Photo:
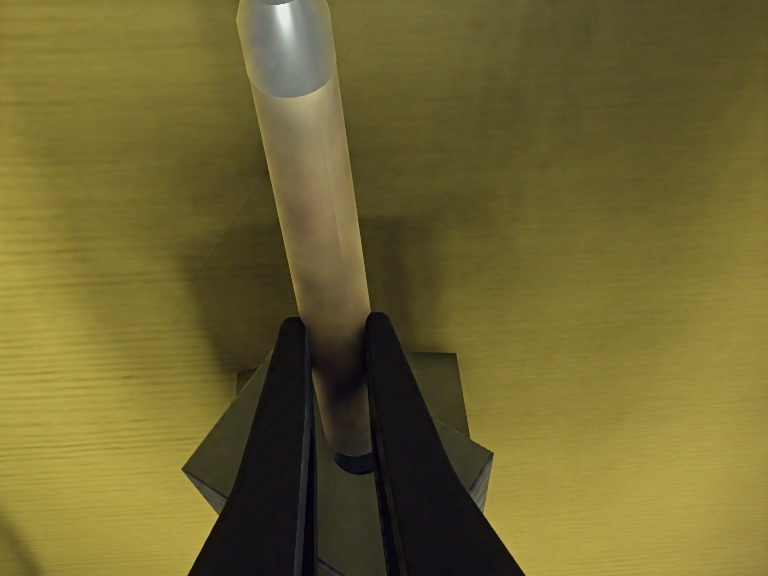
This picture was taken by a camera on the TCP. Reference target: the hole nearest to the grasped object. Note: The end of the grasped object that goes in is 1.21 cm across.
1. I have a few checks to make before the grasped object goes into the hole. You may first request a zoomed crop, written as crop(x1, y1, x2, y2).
crop(280, 320, 480, 520)
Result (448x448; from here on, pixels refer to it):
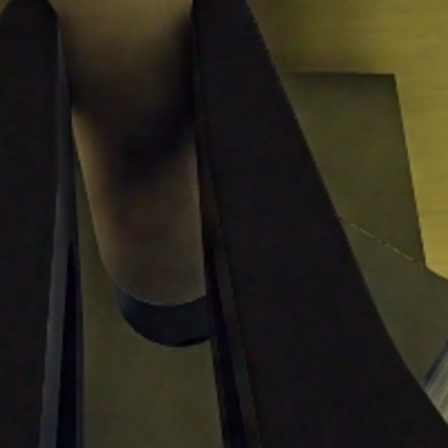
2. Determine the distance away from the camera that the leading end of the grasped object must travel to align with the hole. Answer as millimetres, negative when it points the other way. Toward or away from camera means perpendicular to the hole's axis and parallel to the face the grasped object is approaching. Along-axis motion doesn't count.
+2.5
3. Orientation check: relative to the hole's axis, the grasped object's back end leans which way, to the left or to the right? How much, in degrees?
right, 1°
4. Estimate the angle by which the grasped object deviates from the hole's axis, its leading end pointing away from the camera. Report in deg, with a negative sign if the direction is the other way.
-1
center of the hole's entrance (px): (180, 281)
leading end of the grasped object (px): (169, 247)
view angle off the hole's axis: 20°
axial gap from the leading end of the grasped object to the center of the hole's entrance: 16.0 mm
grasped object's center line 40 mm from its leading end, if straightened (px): (124, 46)
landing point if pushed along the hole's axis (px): (183, 306)
